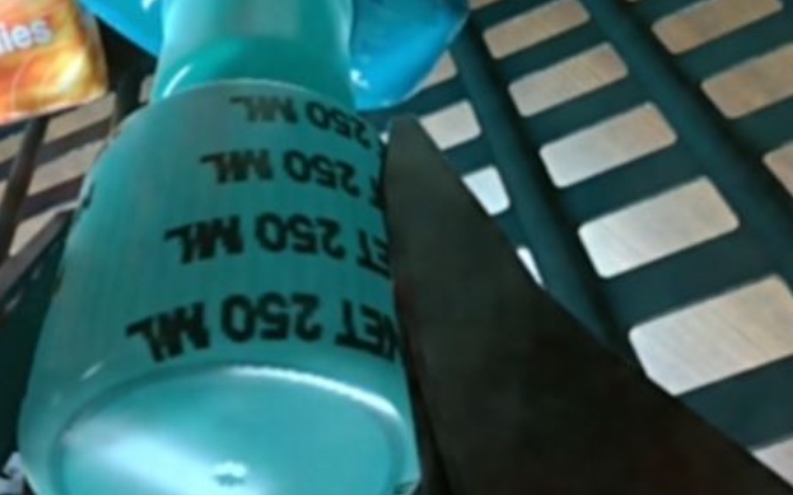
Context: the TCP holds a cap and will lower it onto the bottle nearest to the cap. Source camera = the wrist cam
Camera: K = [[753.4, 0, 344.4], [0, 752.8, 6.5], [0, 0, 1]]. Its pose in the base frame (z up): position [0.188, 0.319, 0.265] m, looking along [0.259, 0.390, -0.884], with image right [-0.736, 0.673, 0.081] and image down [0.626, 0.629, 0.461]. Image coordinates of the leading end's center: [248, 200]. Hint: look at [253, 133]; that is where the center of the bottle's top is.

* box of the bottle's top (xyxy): [145, 43, 357, 214]
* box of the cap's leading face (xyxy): [89, 71, 402, 304]
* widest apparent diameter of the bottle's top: 212 px
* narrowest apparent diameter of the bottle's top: 170 px
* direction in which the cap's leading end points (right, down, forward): [-0.06, -0.49, 0.87]
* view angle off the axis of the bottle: 37 degrees
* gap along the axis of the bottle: 8 mm
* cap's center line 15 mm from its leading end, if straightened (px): [242, 316]
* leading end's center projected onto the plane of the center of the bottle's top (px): [250, 152]
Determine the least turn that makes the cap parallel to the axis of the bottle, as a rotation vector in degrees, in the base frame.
[1, -2, 0]
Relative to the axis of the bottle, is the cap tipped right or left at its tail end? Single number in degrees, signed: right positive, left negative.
-1
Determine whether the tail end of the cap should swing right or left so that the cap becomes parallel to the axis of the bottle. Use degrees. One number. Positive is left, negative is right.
-1
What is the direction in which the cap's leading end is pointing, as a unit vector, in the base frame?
[-0.04, -0.02, -1.00]
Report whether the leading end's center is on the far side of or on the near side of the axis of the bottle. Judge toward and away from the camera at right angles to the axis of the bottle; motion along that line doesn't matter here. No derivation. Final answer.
far side
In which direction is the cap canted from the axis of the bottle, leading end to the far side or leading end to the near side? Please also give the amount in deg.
near side, 2 degrees
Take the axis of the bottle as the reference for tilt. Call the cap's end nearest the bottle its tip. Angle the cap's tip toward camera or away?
away
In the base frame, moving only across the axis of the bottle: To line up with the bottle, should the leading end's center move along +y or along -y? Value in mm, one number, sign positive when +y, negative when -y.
-2
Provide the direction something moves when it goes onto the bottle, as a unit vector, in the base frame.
[0.00, 0.00, -1.00]
